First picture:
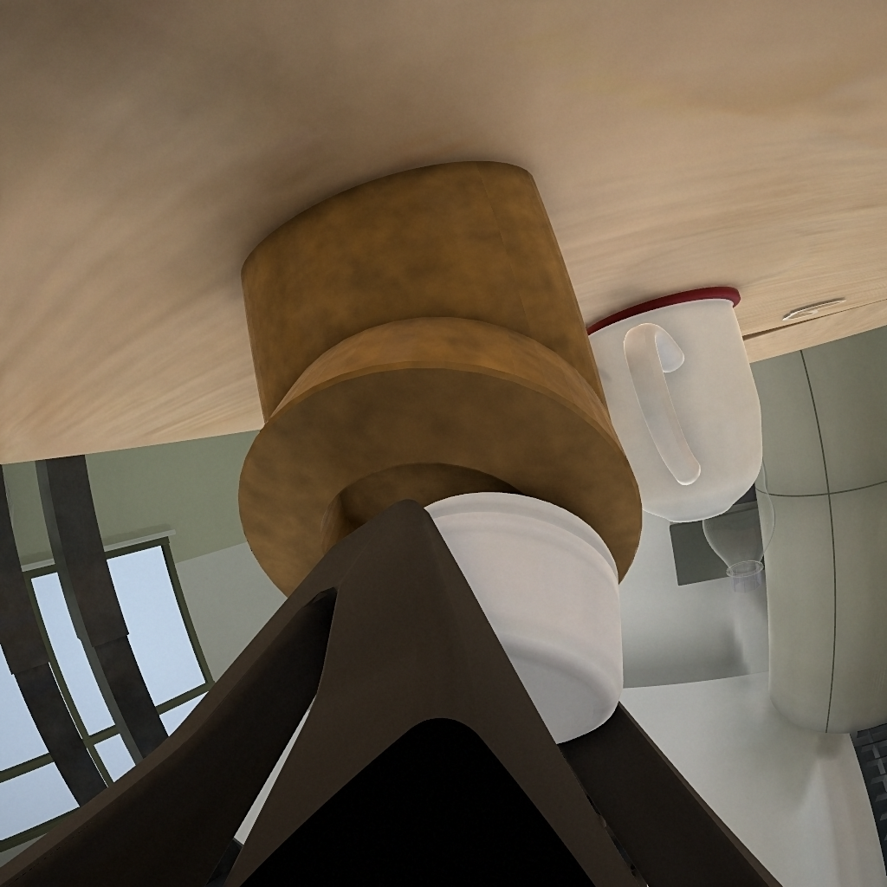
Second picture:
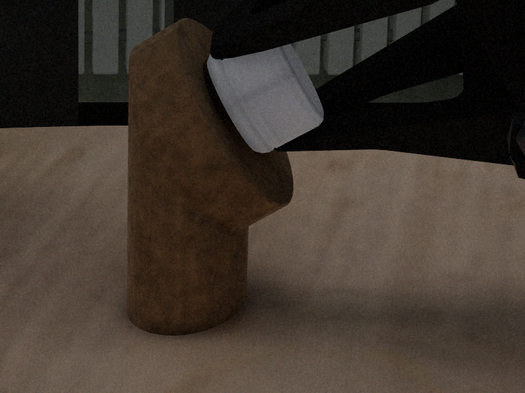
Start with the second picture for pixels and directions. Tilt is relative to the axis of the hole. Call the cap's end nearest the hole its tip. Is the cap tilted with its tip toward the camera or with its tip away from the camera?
It's tilted 8° with its tip toward the camera.
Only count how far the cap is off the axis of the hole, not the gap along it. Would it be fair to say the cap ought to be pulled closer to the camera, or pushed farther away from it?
pushed
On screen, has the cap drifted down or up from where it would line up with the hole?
Up
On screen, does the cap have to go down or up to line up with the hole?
Down
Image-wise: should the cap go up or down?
Down
